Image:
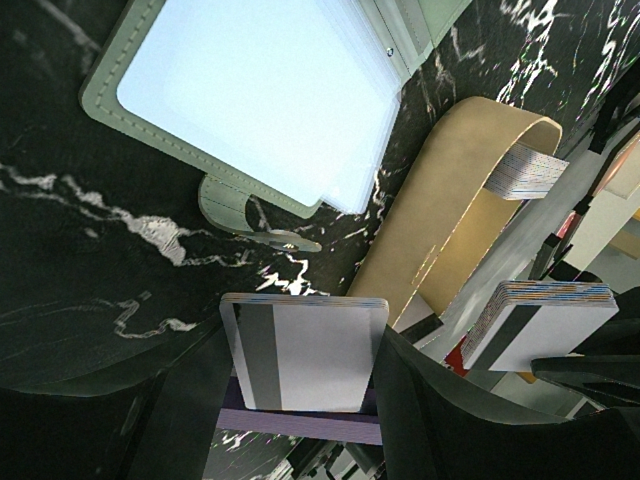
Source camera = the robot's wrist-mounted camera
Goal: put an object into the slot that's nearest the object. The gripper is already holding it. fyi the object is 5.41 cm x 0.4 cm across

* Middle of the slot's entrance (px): [329, 403]
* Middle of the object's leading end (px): [303, 406]
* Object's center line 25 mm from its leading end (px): [303, 384]
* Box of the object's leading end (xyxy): [247, 400, 357, 412]
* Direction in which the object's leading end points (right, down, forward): [-0.04, 0.72, 0.69]
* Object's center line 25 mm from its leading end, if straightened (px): [298, 389]
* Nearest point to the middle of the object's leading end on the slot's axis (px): [329, 401]
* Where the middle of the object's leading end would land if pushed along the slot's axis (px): [303, 408]
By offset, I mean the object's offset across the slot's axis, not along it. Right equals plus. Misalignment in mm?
-12.8 mm
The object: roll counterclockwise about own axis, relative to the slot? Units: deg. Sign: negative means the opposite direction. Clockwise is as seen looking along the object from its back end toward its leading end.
5
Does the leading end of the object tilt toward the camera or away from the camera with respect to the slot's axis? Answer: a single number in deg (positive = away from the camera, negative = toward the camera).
-4
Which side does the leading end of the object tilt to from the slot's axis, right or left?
Left
